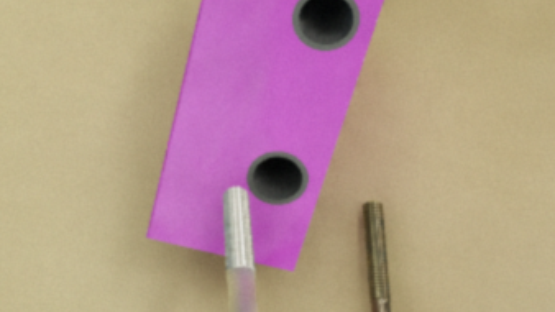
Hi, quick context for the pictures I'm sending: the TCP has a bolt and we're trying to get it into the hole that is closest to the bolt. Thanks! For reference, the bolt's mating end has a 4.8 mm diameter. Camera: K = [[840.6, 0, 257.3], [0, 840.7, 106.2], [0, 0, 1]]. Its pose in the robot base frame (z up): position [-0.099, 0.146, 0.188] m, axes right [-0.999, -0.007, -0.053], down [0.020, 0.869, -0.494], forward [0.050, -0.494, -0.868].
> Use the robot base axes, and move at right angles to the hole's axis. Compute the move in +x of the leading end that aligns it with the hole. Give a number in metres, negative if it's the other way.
-0.0078
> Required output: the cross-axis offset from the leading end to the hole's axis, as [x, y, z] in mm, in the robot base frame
[-7.8, -1.1, 1.6]
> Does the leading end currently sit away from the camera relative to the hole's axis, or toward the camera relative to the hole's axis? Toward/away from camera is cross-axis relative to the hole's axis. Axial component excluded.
away
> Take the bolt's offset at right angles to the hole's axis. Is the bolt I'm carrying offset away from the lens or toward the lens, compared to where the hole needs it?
It's offset away from the lens.
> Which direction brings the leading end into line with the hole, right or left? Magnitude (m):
right, 0.0075 m
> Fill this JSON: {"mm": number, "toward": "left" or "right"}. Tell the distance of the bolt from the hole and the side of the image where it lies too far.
{"mm": 7.5, "toward": "left"}
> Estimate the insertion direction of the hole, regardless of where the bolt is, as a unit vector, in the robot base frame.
[0.00, -0.82, -0.57]
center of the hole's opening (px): (277, 178)
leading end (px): (235, 195)
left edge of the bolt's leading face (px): (222, 195)
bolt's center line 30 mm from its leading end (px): (242, 300)
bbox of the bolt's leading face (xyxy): [222, 184, 248, 206]
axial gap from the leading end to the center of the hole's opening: 0.0027 m
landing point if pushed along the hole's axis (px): (236, 188)
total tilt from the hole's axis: 5.5 deg
